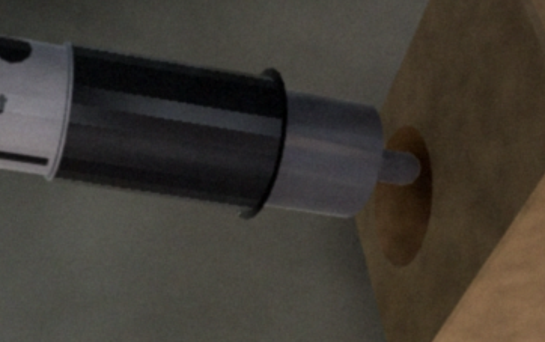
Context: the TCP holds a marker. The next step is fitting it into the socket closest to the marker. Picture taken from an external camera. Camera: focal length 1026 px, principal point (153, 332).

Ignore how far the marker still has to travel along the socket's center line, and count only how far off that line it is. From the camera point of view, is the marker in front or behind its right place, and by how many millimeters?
In front, 10.8 mm
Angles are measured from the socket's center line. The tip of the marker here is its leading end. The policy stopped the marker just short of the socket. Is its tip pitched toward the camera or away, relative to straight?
Its tip is pitched away from the camera.
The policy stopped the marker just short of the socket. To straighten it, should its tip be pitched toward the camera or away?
Its tip should be pitched toward the camera.
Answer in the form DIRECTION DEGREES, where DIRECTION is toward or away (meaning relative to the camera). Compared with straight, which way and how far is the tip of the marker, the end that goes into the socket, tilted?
away 5
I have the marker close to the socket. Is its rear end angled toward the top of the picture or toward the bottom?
Top
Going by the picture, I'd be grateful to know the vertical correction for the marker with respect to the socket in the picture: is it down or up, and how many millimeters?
Down, 3.8 mm
